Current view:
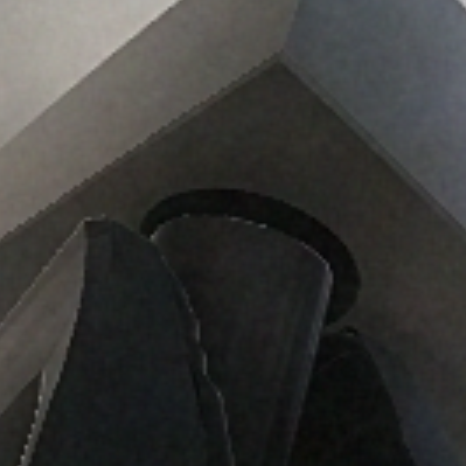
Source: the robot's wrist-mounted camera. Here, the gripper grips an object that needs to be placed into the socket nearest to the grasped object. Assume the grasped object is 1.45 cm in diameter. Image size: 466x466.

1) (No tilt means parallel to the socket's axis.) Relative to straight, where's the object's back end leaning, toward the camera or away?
It's leaning away from the camera.
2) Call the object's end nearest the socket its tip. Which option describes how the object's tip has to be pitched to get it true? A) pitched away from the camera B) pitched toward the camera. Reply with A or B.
A
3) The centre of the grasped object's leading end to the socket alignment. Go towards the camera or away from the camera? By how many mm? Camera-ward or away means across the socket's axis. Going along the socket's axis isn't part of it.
5 mm away
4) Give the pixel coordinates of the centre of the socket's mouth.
(247, 267)
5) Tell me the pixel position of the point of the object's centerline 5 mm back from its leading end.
(226, 319)
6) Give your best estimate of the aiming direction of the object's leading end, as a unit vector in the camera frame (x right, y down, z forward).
[0.27, -0.87, 0.42]
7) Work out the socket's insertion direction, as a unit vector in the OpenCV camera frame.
[0.29, -0.76, 0.58]
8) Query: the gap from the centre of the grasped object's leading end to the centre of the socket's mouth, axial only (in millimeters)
3
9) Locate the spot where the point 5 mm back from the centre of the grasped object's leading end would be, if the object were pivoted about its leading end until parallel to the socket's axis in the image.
(225, 313)
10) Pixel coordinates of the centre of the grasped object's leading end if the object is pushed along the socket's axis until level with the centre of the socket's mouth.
(252, 231)
